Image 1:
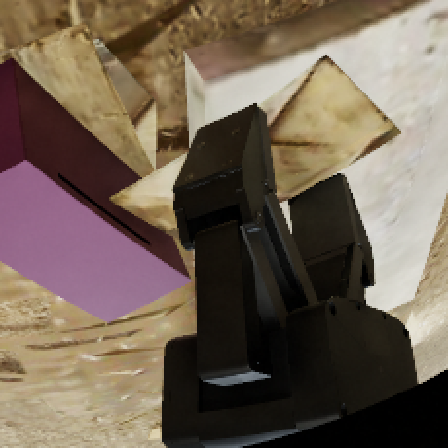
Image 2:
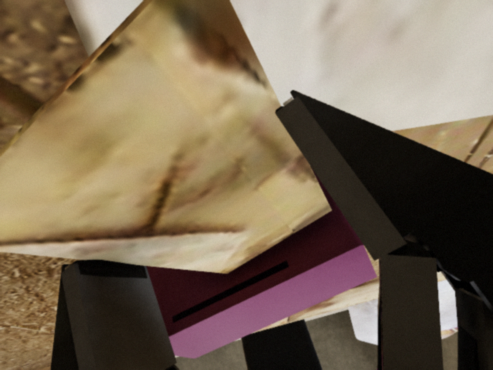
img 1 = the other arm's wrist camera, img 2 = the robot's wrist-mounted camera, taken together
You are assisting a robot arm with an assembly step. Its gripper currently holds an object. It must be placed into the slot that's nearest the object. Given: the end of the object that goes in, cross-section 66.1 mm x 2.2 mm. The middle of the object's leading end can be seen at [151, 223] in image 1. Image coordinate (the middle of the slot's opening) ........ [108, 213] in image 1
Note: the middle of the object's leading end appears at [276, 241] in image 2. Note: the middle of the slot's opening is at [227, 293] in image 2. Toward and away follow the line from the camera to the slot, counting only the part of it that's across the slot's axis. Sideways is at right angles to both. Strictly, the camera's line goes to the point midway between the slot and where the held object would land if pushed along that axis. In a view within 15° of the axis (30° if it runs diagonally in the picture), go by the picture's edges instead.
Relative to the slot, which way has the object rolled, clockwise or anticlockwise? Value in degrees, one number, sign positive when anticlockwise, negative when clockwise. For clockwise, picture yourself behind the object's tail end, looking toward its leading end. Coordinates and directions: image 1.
2

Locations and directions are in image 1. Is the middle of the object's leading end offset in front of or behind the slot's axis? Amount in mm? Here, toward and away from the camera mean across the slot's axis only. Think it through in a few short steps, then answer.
Image 1: leading end at [151, 223], slot at [108, 213]
Image 2: leading end at [276, 241], slot at [227, 293]
Let g be the gap along the axis, d the offset away from image 1's camera, and s the offset downward in image 1
s ≈ 13.4 mm
In image 1 it looks 13.3 mm out along the axis: 0.95 g + 0.31 d - 0.01 s = 13.3
In image 2 it looks -30.8 mm across the axis (down is positive): -1.0 d + 0.08 s = -30.8
Solving: g = 3.7 mm, d = 31.9 mm
Final answer: Behind, 31.9 mm

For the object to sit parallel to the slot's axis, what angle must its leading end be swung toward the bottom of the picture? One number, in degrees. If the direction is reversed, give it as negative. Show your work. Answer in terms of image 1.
Leading end at [151, 223]
50 mm back along its center line: [249, 174]
If it were straight, that would be at [247, 163]
The difference has a component of 9.4 px toward the bottom of the picture
At about 2.16 px/mm, that's 9.4 / 2.16 = 4.4 mm
Its tail end leans asin(4.4 / 50) = 5° that way, so its leading end points toward the top of the picture
Final answer: 5

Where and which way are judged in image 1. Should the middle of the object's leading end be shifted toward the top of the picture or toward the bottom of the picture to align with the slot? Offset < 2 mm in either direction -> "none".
Up

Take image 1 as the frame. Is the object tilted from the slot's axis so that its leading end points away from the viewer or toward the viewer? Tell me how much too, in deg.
Away, 11 degrees

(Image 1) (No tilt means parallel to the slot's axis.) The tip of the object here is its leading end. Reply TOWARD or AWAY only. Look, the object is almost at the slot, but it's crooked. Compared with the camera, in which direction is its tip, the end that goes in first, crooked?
AWAY

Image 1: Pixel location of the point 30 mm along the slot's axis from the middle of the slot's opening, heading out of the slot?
[171, 176]

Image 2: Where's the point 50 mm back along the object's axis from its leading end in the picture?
[219, 213]

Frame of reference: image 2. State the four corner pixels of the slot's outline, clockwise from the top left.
[172, 316], [286, 260], [289, 266], [172, 323]

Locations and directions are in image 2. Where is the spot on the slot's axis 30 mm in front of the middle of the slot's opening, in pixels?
[190, 274]

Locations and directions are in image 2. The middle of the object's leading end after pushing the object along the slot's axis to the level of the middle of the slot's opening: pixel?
[279, 244]

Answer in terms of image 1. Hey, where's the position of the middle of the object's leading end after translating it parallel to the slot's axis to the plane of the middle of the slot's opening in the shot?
[144, 227]

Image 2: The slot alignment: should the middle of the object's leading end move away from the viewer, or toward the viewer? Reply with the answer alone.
Away

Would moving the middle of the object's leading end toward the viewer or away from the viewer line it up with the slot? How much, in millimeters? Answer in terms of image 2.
Away, 9.5 mm
